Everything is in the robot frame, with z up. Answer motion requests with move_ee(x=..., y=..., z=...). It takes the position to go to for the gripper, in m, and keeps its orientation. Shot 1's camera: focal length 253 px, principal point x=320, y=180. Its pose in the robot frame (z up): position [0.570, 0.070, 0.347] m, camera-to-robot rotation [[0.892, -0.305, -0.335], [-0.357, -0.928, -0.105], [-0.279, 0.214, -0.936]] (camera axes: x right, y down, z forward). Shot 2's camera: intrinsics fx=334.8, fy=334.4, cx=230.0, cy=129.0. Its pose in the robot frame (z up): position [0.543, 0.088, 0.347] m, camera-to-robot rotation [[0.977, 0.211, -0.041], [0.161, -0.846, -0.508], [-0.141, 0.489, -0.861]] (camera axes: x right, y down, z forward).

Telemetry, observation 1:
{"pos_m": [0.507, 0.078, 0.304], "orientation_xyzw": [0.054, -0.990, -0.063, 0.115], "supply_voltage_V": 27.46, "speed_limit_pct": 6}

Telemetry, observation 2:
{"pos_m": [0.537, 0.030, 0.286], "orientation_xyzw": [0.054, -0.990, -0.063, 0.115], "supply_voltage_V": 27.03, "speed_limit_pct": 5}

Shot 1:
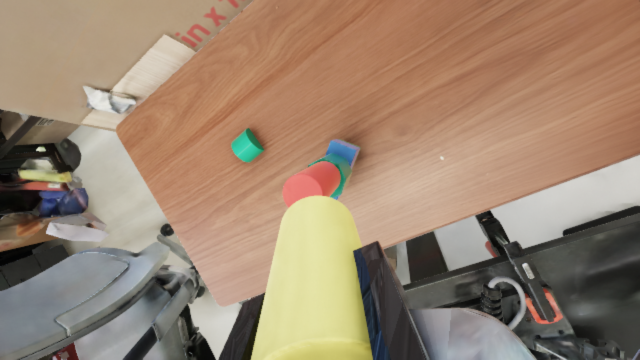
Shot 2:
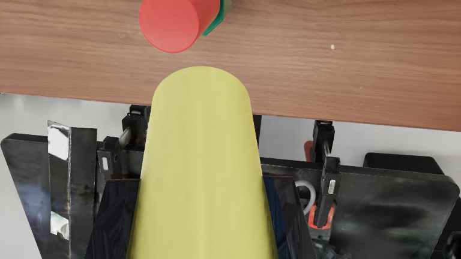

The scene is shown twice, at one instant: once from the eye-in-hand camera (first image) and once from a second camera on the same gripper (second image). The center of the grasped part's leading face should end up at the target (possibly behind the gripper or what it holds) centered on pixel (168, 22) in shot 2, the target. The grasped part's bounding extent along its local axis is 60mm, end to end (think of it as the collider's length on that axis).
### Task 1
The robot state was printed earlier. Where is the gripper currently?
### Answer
[0.537, 0.030, 0.286]
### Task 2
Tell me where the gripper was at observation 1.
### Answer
[0.507, 0.078, 0.304]
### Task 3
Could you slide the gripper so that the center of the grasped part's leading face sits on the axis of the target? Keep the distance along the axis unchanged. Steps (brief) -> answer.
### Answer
Now at [0.537, 0.030, 0.286]
Move by [-0.031, 0.005, 0.000]
x: 0.537 - 0.031 = 0.506
y: 0.030 + 0.005 = 0.035
z: 0.286 + 0.000 = 0.286
Answer: move_ee(x=0.506, y=0.035, z=0.286)
